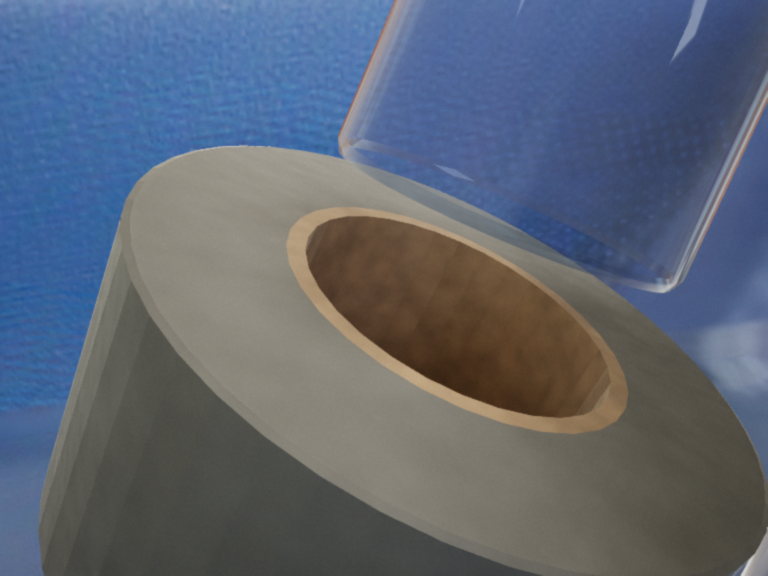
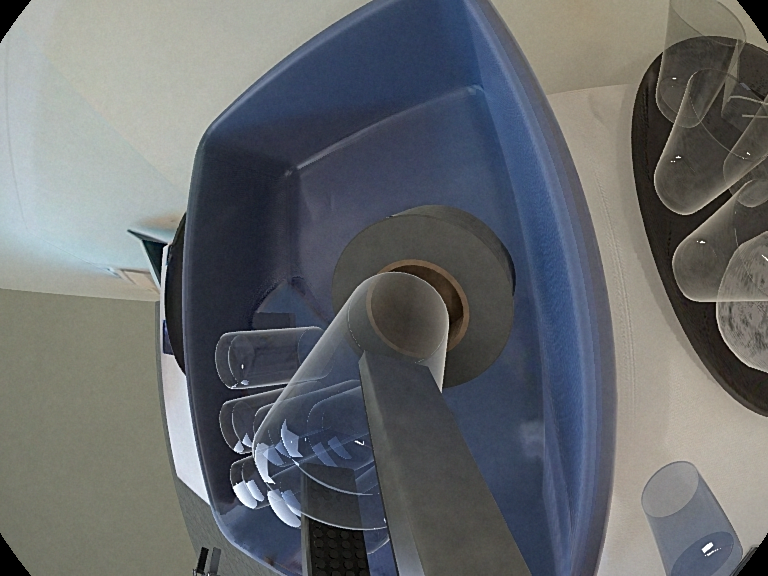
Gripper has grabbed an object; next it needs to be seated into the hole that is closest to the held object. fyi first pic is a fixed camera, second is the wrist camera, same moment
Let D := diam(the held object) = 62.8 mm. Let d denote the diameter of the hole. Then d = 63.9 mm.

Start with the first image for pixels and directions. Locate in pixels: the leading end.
(502, 214)
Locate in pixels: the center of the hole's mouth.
(461, 303)
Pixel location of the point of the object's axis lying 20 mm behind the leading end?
(551, 104)
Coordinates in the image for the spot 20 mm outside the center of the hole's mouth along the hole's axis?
(509, 214)
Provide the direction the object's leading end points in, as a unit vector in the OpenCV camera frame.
[-0.37, 0.89, 0.26]
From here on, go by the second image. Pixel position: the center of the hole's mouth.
(415, 311)
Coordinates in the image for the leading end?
(396, 321)
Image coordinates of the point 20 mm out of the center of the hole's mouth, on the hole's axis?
(406, 325)
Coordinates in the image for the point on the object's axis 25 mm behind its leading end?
(389, 340)
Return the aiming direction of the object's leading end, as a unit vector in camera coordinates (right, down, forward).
[0.19, -0.30, 0.93]
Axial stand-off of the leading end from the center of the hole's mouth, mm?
21.3 mm
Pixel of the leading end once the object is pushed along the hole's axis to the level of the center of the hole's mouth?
(407, 307)
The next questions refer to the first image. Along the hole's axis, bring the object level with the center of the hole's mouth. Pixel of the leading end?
(449, 311)
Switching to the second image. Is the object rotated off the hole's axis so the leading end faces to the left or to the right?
Left
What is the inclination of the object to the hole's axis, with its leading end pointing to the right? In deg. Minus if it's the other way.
-10.2
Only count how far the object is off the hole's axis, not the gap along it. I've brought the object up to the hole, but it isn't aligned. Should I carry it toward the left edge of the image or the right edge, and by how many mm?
The right edge, 5.9 mm
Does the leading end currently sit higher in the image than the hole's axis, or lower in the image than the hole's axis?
Higher
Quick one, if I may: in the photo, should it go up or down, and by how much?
Down, 2.0 mm
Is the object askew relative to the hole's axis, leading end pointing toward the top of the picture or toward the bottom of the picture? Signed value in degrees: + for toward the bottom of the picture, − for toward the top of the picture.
3.1
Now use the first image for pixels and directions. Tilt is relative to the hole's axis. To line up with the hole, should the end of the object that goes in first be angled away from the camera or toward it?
away
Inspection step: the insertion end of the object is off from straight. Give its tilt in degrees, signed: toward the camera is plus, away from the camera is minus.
9.6°
